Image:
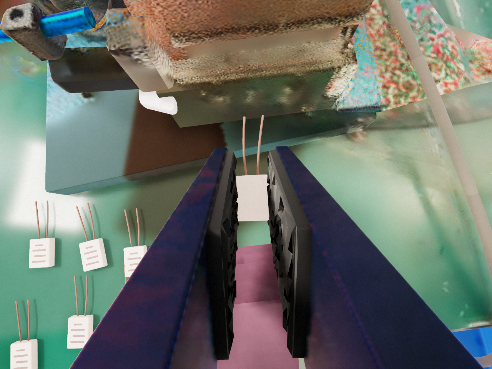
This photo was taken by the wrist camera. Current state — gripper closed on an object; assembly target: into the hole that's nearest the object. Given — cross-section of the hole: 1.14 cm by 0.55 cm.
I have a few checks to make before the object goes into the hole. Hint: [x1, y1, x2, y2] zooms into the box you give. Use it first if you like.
[170, 100, 400, 330]
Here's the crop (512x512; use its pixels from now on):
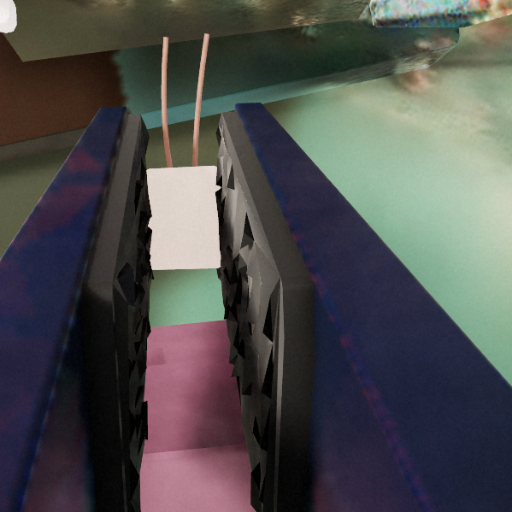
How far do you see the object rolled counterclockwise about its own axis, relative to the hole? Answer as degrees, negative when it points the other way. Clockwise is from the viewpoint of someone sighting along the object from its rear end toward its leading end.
-9.0
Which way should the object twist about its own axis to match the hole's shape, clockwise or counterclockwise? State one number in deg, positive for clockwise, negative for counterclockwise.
-9.0
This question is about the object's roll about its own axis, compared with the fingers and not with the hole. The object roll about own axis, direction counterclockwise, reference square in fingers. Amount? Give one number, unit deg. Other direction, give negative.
-8.1
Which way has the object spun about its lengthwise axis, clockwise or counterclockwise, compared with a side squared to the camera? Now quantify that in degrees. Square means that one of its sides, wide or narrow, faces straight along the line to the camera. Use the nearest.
7.2 degrees clockwise
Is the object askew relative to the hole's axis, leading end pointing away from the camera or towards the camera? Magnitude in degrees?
18.3 degrees towards
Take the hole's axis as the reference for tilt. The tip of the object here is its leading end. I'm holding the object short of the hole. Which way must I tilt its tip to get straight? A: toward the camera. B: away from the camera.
B
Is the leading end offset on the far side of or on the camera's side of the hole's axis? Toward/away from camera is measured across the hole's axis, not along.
camera's side
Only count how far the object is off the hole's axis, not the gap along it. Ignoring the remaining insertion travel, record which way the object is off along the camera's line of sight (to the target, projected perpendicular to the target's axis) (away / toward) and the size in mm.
Toward, 3.3 mm
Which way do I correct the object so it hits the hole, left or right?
left
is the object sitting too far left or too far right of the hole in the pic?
too far right
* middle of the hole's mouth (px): (130,358)
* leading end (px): (186,268)
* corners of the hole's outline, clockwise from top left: (95,353), (166,346), (167,363), (92,371)
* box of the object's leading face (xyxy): [147, 266, 223, 270]
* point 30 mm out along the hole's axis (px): (107,169)
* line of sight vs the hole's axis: 62.1 degrees
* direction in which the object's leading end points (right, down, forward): [0.03, 1.00, -0.08]
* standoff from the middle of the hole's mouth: 14.9 mm
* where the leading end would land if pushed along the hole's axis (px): (194,361)
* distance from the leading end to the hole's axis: 10.2 mm
